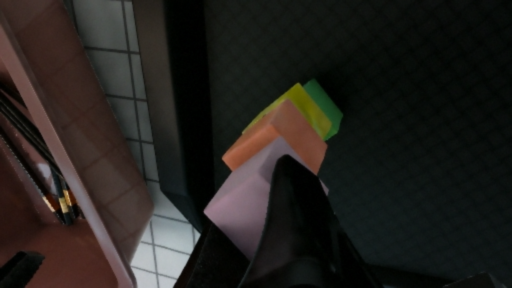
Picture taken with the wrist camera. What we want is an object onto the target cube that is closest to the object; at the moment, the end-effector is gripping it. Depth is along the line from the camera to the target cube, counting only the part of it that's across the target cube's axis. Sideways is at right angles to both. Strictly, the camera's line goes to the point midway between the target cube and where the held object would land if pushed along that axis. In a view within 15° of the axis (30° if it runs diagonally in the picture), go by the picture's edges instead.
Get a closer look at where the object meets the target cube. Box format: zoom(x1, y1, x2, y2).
zoom(180, 50, 400, 270)
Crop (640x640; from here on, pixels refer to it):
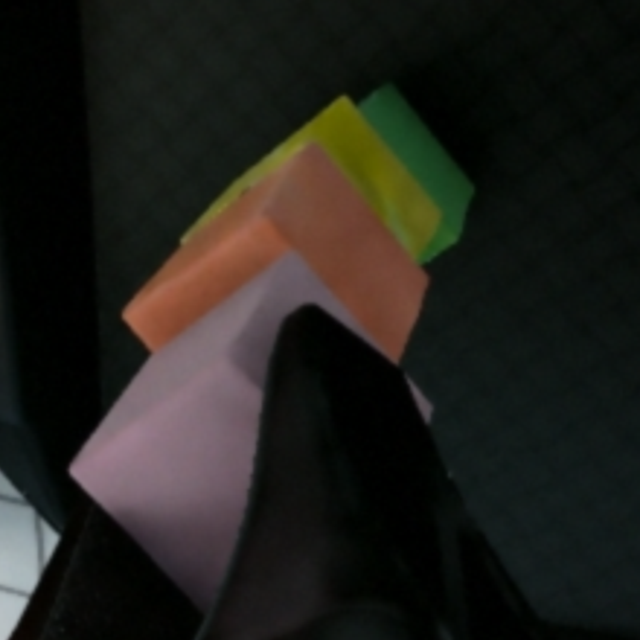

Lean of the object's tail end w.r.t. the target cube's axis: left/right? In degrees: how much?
right, 1°

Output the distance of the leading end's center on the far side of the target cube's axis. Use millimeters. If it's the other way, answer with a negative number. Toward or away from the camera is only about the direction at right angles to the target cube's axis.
+1

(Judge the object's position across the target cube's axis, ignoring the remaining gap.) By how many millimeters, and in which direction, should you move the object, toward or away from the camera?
1 mm toward the camera

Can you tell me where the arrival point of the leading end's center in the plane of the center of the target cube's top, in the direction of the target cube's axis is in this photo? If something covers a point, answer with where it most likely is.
[291, 372]

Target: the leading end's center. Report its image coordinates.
[287, 380]

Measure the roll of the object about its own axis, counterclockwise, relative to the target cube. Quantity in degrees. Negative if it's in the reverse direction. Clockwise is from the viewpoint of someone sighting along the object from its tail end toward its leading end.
+1

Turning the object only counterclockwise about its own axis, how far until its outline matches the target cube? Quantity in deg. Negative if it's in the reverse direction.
-1

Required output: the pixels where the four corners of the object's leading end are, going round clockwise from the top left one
[148, 356], [293, 246], [435, 406], [281, 499]

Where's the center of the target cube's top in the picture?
[253, 343]

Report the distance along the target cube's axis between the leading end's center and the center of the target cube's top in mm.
3 mm

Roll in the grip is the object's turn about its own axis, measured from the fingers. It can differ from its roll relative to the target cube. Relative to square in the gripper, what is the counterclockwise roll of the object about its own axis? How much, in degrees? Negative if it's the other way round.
0

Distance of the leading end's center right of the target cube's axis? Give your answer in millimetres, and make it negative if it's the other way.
+8

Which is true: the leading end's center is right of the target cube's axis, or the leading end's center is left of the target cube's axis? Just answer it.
right

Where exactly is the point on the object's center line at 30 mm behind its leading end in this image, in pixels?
[233, 488]
